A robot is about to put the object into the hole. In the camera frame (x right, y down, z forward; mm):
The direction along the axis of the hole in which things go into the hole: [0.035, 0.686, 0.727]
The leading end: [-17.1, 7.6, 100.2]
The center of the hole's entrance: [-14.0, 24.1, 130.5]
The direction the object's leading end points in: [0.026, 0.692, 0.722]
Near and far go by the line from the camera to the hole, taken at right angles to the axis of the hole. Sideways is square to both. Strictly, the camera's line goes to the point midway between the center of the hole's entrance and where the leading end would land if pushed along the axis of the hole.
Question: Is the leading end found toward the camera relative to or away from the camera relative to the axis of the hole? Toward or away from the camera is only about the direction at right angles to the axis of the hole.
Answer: Toward

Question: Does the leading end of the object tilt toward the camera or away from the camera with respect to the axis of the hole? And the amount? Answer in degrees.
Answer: Toward, 0.3 degrees

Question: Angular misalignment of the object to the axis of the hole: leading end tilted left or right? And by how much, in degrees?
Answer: Left, 0.6 degrees

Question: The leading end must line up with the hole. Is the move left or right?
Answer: Right
